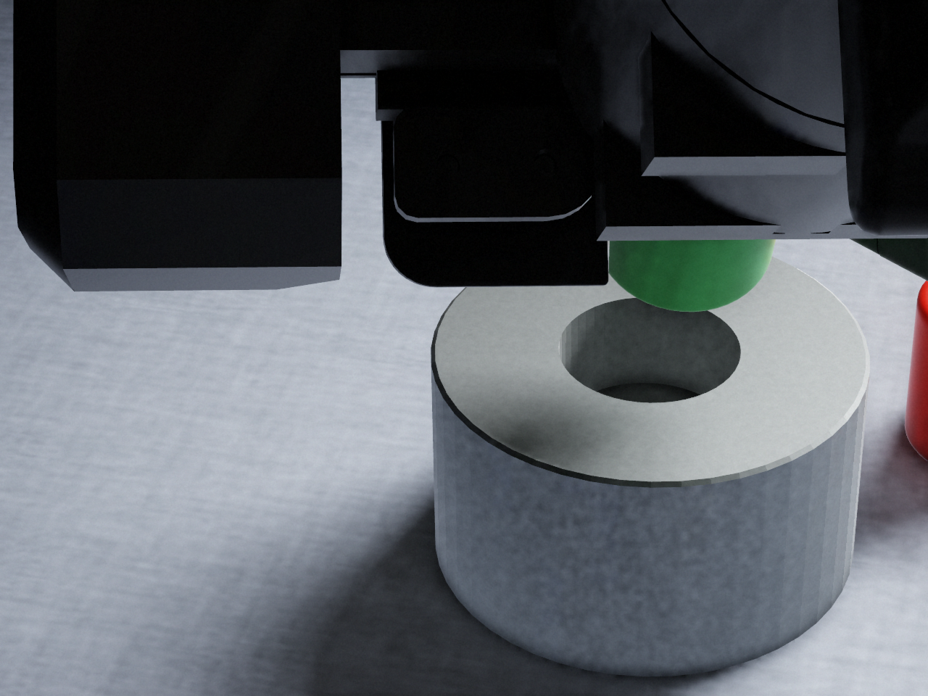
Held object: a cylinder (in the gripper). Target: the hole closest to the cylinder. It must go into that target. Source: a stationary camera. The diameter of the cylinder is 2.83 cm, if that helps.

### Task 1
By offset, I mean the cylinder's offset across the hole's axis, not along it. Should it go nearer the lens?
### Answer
Yes

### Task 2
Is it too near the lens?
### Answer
No

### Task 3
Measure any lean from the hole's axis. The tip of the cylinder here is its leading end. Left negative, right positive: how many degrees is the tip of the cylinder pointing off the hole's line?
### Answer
-4.7°

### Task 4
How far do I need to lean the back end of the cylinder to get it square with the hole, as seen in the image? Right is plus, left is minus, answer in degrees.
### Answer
-4.7°

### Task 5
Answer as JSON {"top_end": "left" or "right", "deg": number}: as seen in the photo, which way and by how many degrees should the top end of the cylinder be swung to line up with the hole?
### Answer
{"top_end": "left", "deg": 4.7}

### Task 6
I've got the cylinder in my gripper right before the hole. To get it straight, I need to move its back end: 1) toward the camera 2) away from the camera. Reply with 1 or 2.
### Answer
2

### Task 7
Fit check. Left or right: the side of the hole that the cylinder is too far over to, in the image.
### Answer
Right

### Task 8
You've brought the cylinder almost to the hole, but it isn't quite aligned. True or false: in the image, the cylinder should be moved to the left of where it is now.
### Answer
True
